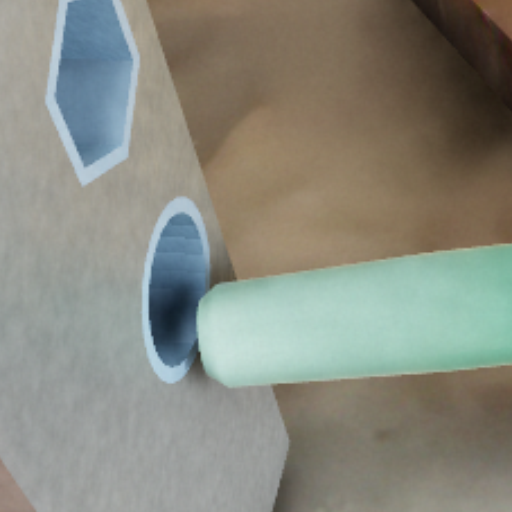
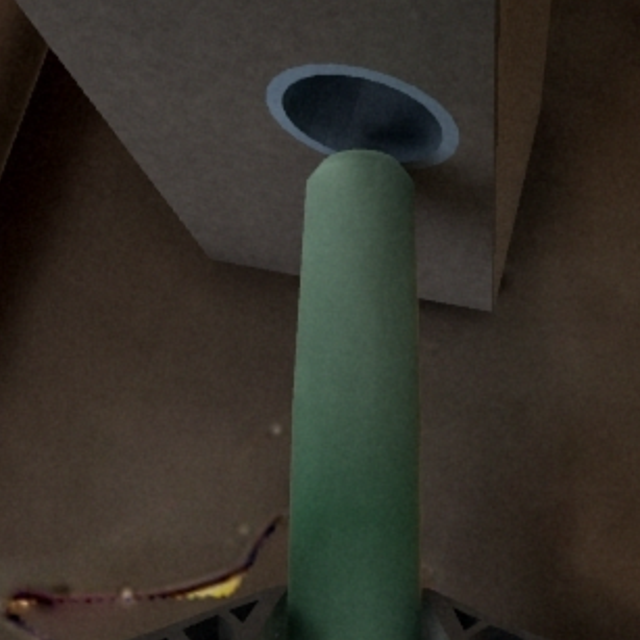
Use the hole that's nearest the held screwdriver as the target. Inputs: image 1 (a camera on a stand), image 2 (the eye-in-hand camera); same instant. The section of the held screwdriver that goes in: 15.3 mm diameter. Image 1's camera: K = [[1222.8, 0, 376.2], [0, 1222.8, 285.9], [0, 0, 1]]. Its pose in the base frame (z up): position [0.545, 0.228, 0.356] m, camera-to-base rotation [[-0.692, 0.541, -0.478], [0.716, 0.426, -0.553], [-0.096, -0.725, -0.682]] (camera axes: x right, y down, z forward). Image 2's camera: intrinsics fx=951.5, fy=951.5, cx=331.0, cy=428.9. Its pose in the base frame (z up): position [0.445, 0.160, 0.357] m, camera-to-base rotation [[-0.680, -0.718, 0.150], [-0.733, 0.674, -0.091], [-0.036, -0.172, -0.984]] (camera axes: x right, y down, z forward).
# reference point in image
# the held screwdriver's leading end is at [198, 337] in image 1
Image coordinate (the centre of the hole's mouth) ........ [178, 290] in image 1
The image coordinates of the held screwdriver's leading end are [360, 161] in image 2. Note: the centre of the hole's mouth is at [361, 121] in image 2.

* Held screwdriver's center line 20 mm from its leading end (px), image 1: [345, 323]
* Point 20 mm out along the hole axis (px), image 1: [328, 299]
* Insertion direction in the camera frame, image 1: [-0.98, -0.06, 0.20]
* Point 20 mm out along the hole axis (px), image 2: [321, 274]
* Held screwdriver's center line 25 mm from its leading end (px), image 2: [357, 345]
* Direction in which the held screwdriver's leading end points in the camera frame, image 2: [0.02, -0.98, 0.18]
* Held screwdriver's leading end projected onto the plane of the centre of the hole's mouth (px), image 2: [362, 154]
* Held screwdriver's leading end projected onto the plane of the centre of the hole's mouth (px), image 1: [192, 337]
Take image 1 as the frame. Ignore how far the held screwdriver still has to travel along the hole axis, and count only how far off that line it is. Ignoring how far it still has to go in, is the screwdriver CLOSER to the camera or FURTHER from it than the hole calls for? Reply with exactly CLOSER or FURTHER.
FURTHER
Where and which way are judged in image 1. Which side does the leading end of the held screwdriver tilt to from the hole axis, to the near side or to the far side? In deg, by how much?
8° to the near side
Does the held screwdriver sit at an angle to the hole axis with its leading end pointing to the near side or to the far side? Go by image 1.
Near side
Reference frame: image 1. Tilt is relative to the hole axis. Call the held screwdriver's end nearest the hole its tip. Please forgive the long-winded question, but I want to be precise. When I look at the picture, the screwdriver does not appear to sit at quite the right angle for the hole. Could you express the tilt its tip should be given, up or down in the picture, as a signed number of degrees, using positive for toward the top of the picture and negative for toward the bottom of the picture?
+10°
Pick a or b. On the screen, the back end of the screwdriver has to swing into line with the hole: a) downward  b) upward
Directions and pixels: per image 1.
a
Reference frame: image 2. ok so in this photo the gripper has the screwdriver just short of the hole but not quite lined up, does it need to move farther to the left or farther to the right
farther to the left
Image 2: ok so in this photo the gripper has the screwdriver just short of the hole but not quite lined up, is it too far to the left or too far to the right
too far to the right
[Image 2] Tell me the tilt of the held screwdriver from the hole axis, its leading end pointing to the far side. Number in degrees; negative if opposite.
+2
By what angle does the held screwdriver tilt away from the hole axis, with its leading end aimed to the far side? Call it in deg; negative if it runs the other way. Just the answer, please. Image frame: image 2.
+2
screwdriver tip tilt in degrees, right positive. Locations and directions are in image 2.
-13
